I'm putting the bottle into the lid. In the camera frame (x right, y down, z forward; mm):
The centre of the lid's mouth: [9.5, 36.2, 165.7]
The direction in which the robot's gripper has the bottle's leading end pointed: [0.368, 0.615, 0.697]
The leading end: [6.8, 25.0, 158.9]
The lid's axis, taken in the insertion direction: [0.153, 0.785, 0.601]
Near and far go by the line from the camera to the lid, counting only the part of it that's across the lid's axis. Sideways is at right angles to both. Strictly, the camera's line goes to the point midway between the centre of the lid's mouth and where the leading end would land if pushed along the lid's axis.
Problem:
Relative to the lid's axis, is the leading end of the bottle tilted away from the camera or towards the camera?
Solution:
away
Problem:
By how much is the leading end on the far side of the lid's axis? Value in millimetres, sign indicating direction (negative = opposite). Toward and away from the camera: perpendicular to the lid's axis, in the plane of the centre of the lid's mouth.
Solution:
+1.5
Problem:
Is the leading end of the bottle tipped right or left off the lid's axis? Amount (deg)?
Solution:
14 degrees right
